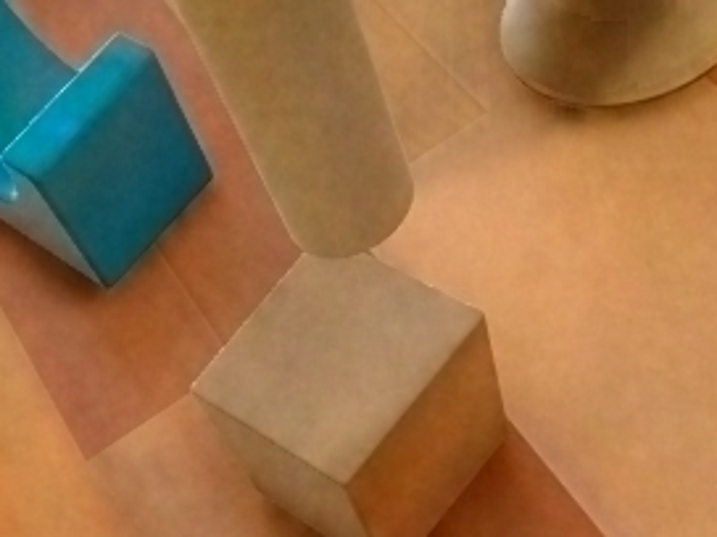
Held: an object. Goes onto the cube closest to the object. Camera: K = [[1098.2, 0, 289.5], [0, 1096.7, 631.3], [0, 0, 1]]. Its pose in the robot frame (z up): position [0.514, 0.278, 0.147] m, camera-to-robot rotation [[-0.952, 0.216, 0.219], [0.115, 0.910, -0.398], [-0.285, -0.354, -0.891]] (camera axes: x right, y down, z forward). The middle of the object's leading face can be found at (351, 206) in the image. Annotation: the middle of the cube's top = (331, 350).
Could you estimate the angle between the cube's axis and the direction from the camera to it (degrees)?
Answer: 38.2°

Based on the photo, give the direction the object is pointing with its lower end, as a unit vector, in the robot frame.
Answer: [-0.07, 0.03, -1.00]

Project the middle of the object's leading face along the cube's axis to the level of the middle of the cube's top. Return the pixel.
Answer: (384, 303)

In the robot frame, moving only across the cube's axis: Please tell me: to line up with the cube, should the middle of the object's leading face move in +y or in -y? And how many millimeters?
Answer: +y, 5.0 mm

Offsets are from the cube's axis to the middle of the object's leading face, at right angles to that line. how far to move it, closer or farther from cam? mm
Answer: closer, 3.8 mm

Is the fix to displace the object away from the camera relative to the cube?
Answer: No

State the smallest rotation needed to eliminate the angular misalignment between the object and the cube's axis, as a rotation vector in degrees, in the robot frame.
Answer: [-2, -4, 0]

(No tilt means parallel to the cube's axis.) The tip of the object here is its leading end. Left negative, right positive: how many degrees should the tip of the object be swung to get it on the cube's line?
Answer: -3.9°

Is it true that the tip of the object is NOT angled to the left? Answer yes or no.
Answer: yes

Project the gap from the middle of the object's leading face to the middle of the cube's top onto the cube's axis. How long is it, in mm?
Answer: 18.2 mm

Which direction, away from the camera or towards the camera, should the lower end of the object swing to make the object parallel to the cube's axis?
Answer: Away

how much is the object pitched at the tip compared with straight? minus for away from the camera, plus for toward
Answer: +2.3°

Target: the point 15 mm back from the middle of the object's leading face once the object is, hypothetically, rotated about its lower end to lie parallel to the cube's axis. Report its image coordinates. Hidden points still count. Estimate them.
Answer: (317, 105)

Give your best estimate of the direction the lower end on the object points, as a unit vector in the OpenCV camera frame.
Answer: [0.36, 0.36, 0.86]

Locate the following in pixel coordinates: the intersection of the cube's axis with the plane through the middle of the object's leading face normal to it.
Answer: (292, 259)

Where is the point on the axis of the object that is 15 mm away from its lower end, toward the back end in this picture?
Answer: (306, 106)

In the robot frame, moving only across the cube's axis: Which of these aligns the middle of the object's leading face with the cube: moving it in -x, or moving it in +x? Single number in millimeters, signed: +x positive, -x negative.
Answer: 7.8
